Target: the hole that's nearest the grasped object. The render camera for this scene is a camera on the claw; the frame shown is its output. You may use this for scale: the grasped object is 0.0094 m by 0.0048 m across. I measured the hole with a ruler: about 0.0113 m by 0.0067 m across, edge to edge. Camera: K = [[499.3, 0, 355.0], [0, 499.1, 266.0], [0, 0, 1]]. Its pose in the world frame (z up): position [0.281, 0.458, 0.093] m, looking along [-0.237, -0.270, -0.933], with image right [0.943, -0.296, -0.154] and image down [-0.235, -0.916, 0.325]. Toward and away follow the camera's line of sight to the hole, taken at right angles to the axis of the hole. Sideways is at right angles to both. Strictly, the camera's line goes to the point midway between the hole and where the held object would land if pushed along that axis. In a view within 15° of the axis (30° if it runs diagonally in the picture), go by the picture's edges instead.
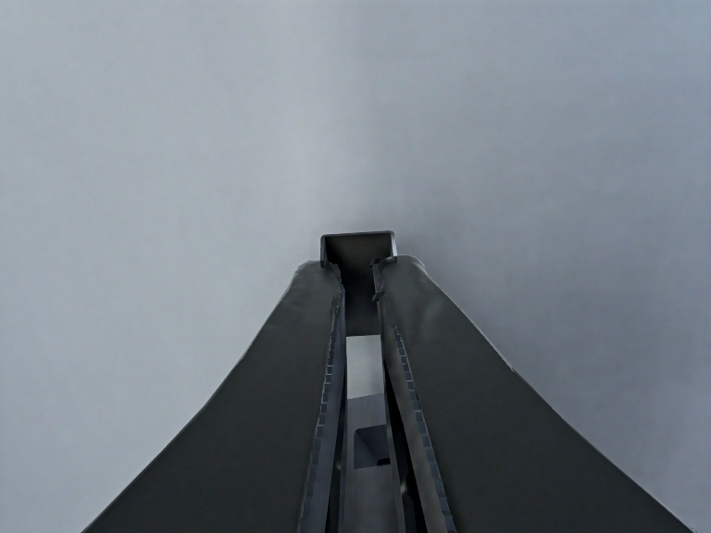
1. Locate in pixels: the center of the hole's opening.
[387, 443]
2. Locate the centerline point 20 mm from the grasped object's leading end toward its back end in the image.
[358, 250]
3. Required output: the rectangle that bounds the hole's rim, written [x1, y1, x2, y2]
[353, 418, 423, 469]
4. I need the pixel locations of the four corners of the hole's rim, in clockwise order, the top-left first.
[353, 429], [419, 418], [423, 459], [353, 469]
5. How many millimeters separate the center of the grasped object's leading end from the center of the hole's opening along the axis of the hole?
14.1 mm
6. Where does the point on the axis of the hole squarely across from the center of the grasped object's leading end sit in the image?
[358, 401]
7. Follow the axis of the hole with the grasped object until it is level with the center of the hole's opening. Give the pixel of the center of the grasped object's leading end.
[391, 391]
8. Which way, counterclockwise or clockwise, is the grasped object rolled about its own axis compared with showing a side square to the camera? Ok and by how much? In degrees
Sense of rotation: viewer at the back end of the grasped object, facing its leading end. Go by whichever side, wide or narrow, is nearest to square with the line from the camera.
Clockwise, 0.6 degrees
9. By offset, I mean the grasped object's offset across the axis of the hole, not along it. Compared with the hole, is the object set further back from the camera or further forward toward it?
Further back
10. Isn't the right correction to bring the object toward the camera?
Yes
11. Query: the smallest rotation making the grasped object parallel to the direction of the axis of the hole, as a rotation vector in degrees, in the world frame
[1, -8, 15]
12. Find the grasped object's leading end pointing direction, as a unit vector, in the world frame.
[-0.28, -0.86, -0.43]
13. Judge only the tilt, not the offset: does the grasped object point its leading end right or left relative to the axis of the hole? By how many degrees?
Left, 15.0 degrees
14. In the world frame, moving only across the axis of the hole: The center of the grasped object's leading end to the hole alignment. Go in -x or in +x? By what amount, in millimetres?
-x, 1.1 mm
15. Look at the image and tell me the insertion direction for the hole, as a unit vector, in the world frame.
[0.00, -0.89, -0.46]
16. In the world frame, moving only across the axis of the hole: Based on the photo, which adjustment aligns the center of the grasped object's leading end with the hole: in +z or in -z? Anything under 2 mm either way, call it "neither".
+z
